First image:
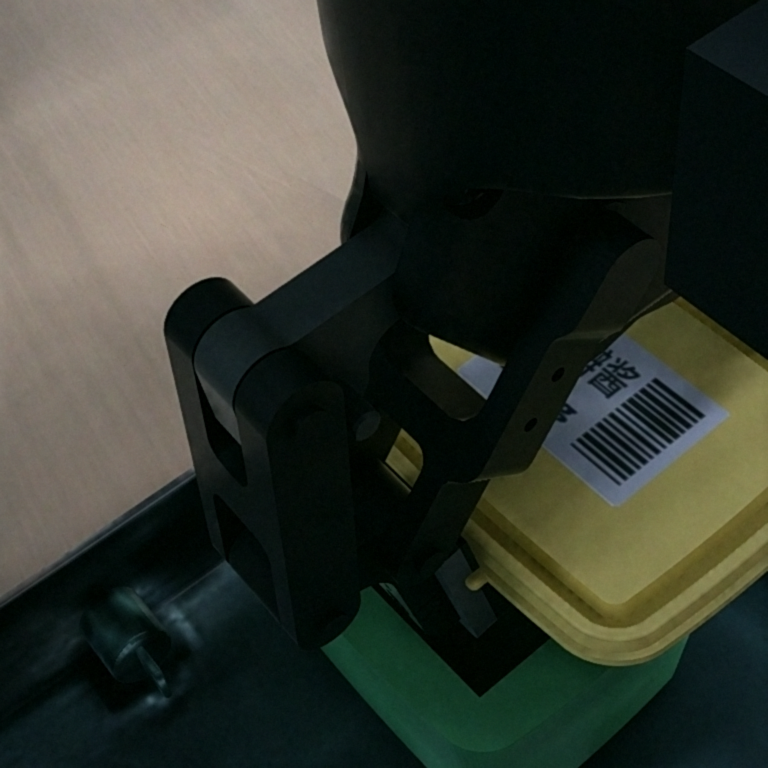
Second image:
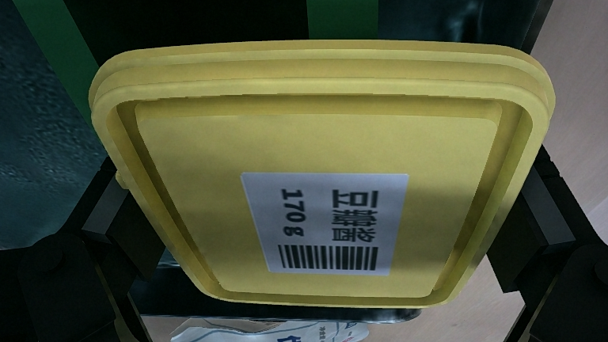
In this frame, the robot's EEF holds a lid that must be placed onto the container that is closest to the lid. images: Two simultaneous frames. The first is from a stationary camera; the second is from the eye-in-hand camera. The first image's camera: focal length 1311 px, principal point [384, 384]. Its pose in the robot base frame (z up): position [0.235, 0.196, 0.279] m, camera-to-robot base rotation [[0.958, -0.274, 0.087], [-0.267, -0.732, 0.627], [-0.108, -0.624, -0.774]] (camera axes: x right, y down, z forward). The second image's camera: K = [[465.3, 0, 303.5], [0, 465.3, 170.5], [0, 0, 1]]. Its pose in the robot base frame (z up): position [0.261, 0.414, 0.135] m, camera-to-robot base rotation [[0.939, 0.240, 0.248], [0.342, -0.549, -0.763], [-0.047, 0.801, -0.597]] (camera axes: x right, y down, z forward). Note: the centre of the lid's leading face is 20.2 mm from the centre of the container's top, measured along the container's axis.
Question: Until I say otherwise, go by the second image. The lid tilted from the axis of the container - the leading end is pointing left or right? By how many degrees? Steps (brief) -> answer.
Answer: Leading end at [314, 205]
10 mm back along its center line: [311, 247]
If it were straight, that would be at [312, 247]
The difference has a component of 0.4 px left
At about 4.9 px/mm, that's 0.4 / 4.9 = 0.1 mm
Its back end leans asin(0.1 / 10) = 1° that way, so its leading end points right
Answer: Right, 1°

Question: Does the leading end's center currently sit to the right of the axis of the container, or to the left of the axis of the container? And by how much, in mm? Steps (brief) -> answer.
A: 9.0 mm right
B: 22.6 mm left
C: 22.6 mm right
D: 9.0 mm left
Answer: Leading end at [314, 205], container at [222, 108]
Gap along the axis ≈ 20.2 mm
Pushed straight on, it lands at [316, 134]
Its miss has a component of 96.5 px right
Scale that way ≈ 4.27 px/mm
Offset = 96.5 / 4.27 = 22.6 mm
Answer: C

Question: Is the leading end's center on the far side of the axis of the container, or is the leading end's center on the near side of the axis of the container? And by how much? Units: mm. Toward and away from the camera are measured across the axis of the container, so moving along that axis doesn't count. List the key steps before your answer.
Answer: The second image: leading end at [314, 205], container at [222, 108]
The first image: leading end at [578, 421], container at [466, 515]
Let g be the gap along the axis, d the offset away from the second image's camera, and s the offset to the right in the second image
s ≈ 22.6 mm
In the second image it looks 15.9 mm out along the axis: 0.73 g + 0.67 d - 0.1 s = 15.9
In the first image it looks 15.3 mm out along the axis: 0.55 g - 0.76 d + 0.35 s = 15.3
Solving: g = 20.3 mm, d = 5.0 mm
Answer: Far side, 5.0 mm

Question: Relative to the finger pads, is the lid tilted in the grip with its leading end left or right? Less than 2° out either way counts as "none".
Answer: none

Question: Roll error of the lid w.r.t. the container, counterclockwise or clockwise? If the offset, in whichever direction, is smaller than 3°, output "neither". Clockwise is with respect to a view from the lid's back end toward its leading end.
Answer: neither

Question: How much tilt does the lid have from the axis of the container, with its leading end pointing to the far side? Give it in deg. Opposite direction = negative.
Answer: -1
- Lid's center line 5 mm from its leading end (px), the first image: [578, 405]
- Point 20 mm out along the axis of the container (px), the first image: [460, 456]
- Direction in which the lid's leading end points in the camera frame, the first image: [0.11, 0.61, 0.78]
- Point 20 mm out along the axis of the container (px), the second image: [207, 179]
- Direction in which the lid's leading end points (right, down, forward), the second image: [0.06, -0.81, 0.59]
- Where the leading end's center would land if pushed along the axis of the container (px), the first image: [577, 482]
